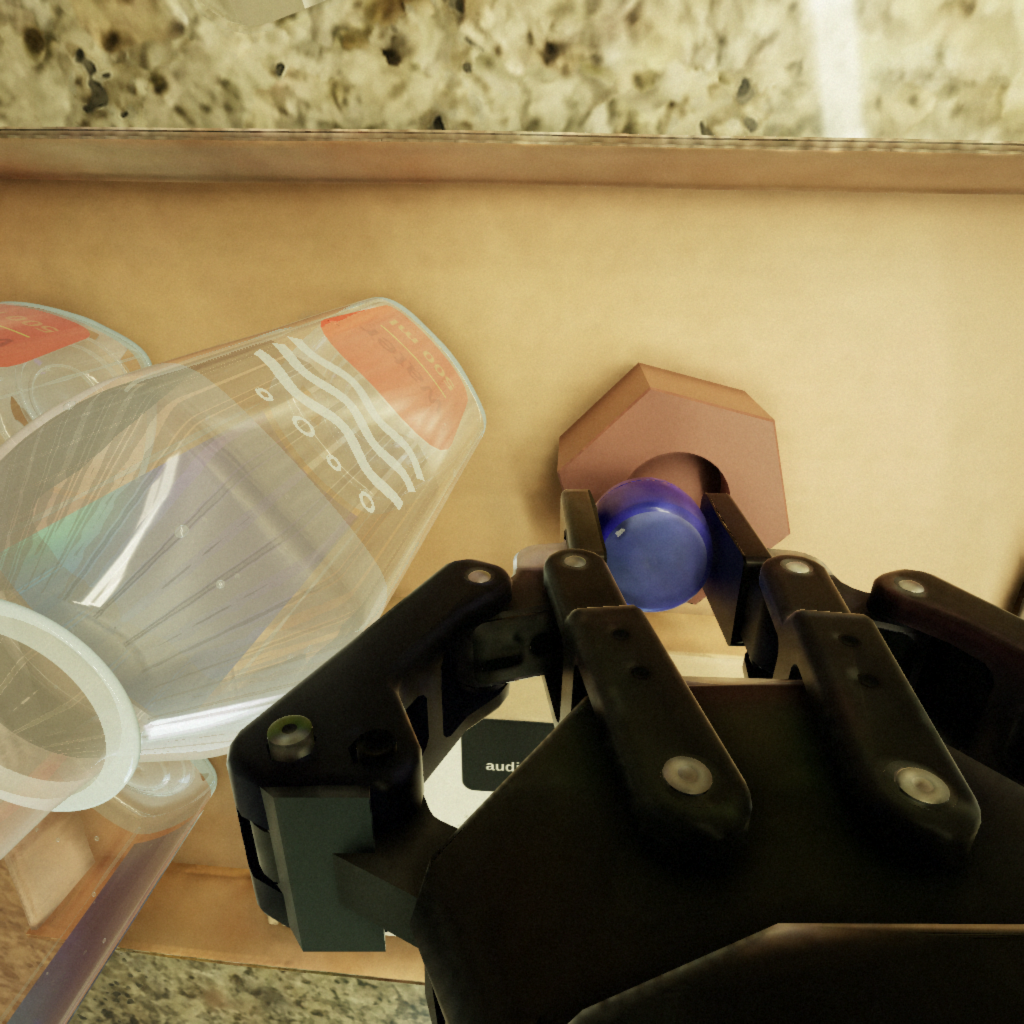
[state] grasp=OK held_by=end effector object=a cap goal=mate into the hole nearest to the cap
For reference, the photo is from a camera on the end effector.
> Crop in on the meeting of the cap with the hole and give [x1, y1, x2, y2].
[490, 400, 770, 680]
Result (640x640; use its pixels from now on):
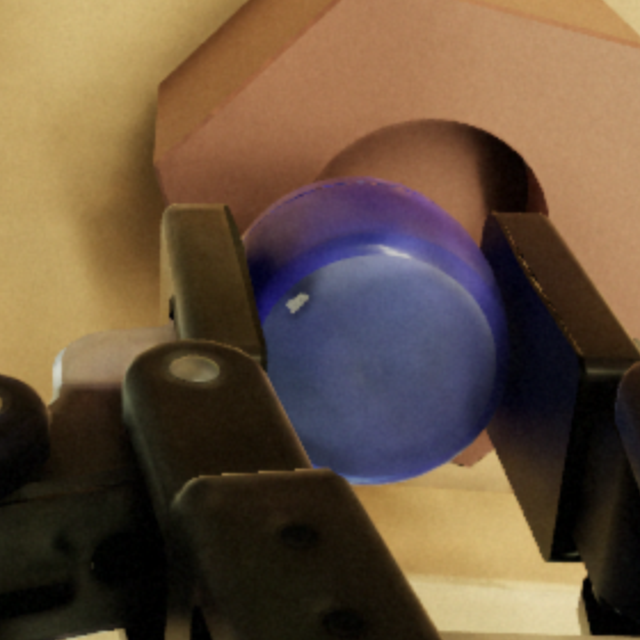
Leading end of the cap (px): (349, 296)
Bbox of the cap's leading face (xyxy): [222, 173, 479, 413]
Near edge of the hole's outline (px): (389, 124)
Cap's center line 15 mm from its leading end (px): (365, 344)
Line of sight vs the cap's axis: 21°
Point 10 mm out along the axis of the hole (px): (433, 268)
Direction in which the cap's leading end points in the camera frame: [0.08, -0.31, 0.95]
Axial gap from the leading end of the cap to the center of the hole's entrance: 21.0 mm
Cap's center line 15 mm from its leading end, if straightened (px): (363, 355)
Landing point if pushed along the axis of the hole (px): (334, 227)
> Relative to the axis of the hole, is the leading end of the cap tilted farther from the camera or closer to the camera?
Farther
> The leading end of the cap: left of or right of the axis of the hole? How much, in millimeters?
10.2 mm left
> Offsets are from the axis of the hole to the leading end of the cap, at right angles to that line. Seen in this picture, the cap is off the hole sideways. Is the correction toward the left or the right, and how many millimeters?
Toward the right, 10.2 mm
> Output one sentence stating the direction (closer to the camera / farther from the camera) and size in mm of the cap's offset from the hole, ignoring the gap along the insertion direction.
The cap is 4.6 mm closer to the camera.
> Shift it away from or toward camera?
Away
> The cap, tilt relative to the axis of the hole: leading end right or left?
Left
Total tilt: 5°
